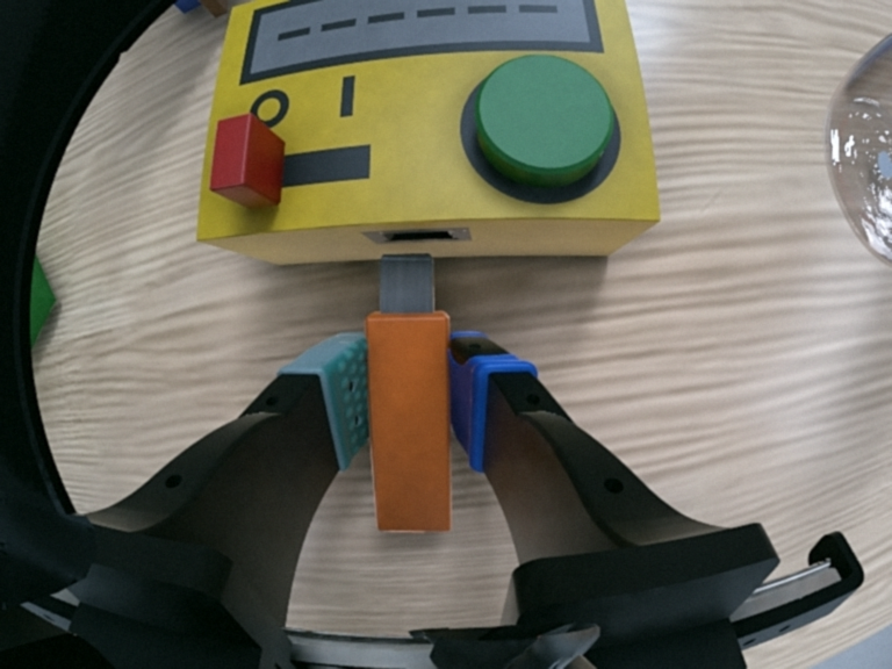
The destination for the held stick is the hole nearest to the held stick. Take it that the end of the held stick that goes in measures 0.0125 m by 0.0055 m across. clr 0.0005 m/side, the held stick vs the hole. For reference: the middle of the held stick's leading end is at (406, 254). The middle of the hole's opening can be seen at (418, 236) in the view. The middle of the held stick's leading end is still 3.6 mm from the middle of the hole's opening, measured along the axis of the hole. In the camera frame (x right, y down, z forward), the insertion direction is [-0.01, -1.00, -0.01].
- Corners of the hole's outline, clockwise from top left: (383, 234), (448, 231), (452, 238), (391, 240)
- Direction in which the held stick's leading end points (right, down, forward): [-0.01, -0.99, -0.14]

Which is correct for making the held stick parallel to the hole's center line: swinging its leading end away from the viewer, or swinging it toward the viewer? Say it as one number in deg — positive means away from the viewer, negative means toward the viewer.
7

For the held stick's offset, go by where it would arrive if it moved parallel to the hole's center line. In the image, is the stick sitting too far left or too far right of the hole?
Left
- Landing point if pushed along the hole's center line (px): (406, 239)
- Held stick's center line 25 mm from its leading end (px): (408, 357)
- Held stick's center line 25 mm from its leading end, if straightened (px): (407, 359)

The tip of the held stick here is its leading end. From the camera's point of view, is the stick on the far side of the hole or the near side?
The far side

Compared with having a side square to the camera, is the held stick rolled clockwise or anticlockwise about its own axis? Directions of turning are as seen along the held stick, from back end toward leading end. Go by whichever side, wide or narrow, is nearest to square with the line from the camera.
Anticlockwise

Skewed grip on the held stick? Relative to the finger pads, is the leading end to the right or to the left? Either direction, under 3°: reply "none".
none

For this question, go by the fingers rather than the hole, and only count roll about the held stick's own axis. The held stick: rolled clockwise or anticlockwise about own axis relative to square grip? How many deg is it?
2° anticlockwise
